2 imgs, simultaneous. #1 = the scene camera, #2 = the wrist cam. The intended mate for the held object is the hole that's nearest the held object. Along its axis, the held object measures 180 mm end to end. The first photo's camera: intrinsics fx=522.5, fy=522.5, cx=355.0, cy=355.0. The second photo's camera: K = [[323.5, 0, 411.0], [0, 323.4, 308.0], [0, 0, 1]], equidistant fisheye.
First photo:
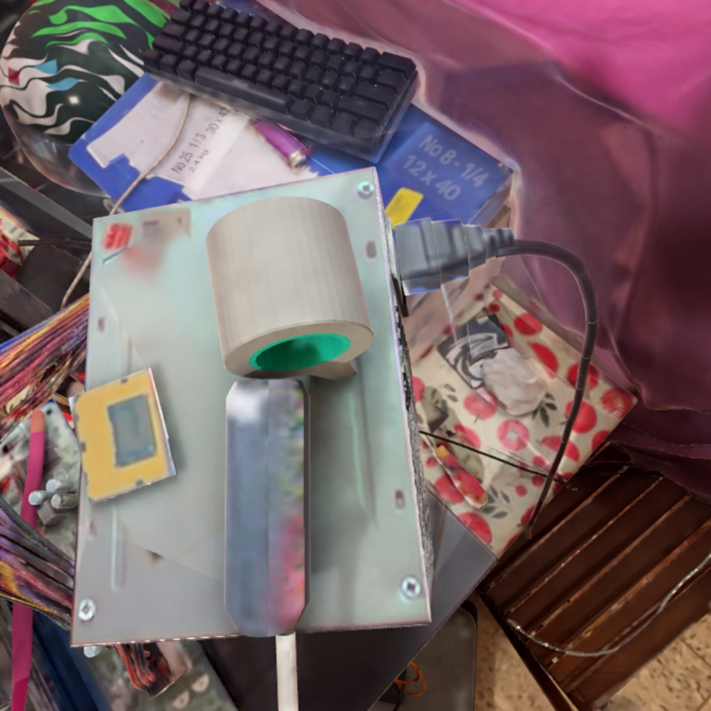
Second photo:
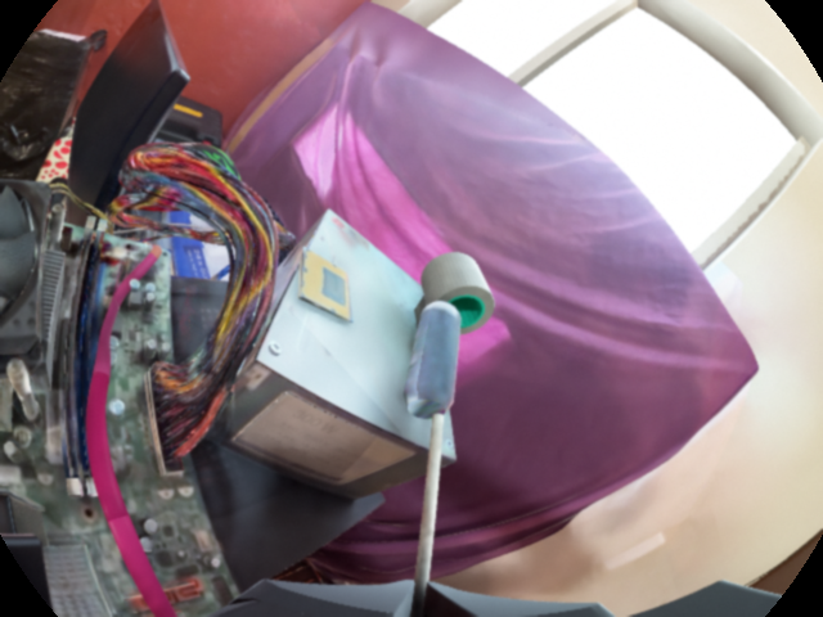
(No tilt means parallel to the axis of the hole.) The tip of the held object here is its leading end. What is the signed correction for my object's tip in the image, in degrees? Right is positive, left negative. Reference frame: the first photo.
-9°
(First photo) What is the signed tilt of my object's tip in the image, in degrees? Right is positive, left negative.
9°
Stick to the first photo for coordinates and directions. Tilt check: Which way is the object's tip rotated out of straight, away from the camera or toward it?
The tip is rotated 13° toward the camera.
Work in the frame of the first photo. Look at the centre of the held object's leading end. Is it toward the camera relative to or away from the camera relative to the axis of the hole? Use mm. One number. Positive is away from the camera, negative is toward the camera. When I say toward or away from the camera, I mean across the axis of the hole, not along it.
10
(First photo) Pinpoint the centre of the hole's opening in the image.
(300, 353)
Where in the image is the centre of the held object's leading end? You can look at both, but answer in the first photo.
(268, 378)
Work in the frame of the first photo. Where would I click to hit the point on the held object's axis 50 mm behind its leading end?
(271, 570)
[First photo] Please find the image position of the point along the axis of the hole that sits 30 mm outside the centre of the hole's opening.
(323, 471)
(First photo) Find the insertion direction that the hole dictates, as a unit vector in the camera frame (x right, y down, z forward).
[-0.21, -0.93, 0.30]
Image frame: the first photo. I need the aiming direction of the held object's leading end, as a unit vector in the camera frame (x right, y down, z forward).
[-0.03, -0.99, 0.11]
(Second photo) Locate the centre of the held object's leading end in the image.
(441, 312)
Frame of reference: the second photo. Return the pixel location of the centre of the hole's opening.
(463, 312)
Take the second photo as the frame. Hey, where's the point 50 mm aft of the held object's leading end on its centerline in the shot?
(432, 385)
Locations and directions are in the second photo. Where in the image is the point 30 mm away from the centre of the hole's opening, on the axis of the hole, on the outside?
(477, 352)
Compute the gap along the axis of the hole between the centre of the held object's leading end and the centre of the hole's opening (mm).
2 mm
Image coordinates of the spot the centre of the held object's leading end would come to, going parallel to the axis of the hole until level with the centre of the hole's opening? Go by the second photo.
(440, 310)
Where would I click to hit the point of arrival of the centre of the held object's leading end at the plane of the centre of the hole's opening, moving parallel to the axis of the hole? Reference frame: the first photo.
(267, 371)
